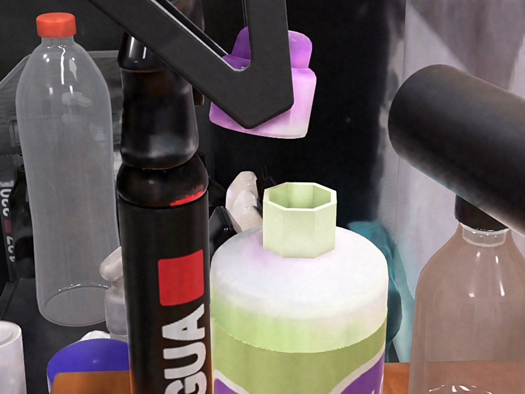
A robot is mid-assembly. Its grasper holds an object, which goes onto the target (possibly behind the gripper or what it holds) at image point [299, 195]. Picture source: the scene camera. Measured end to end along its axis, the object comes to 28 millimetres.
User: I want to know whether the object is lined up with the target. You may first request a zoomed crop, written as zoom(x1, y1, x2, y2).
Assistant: zoom(110, 0, 370, 260)
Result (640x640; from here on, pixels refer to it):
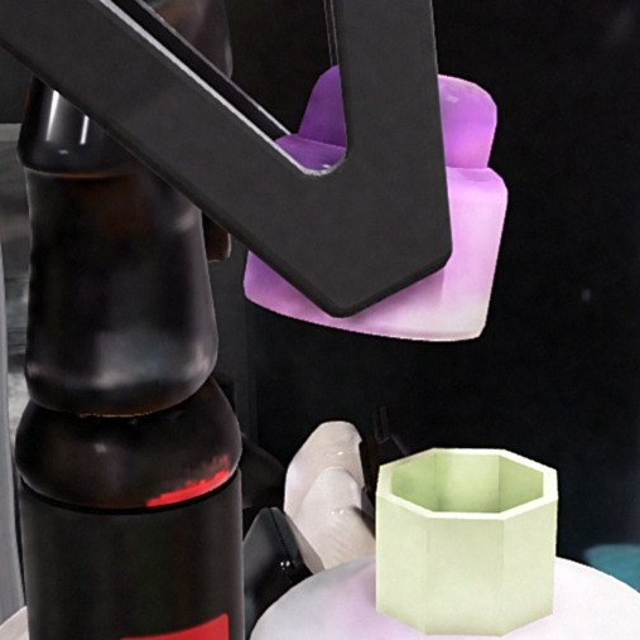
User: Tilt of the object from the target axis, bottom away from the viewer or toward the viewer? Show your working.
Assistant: If it were straight, the object would be seen about 71° from end-on
It's seen about 82° from end-on
Its tail end leans 82 - 71 = 11° away from the viewer, so its bottom points toward the viewer
=> toward
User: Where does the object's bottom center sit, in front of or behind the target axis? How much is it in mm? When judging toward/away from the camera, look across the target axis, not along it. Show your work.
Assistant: Bottom at (362,316), target at (467,481)
Gap along the axis ≈ 20.5 mm
Pushed straight on, it lands at (363,483)
Its miss has a component of 1.9 px toward the viewer
Scale that way ≈ 3.39 px/mm
Offset = 1.9 / 3.39 = 0.6 mm
=> in front, 0.6 mm
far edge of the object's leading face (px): (361,299)
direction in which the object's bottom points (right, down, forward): [-0.17, 0.96, 0.21]
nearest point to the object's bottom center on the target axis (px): (469,315)
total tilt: 15°
